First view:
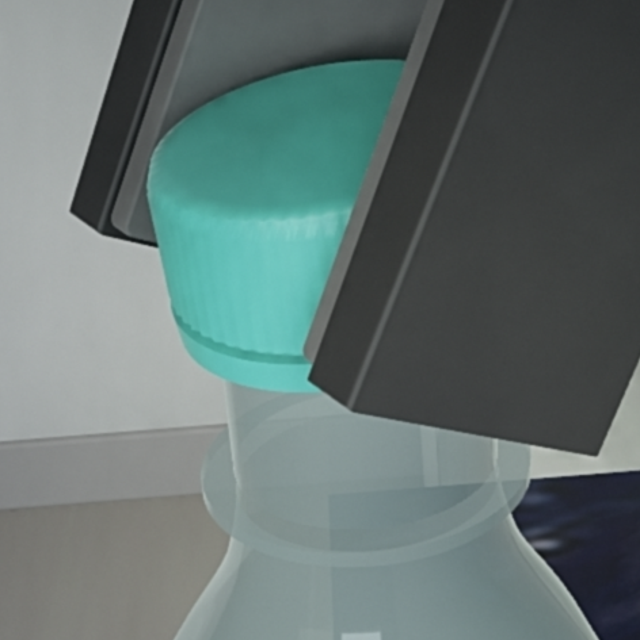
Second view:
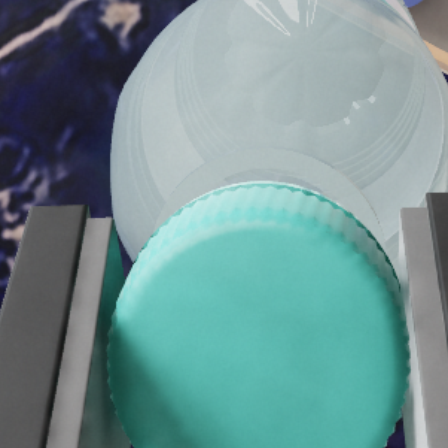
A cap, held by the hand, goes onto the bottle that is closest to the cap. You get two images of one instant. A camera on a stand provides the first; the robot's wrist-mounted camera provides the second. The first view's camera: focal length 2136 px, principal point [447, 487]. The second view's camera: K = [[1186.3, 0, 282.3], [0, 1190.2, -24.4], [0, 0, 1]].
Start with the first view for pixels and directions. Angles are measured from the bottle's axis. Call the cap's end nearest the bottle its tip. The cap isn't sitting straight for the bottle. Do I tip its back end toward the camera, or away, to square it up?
Away

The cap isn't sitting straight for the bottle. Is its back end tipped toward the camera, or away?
Toward

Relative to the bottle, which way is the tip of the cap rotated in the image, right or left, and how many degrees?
Right, 6 degrees

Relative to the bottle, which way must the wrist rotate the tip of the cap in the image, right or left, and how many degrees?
Left, 6 degrees

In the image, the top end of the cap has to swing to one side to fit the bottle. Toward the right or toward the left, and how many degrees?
Toward the right, 6°

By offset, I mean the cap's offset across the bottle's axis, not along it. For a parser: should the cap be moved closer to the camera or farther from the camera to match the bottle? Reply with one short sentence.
It should be moved closer to the camera.
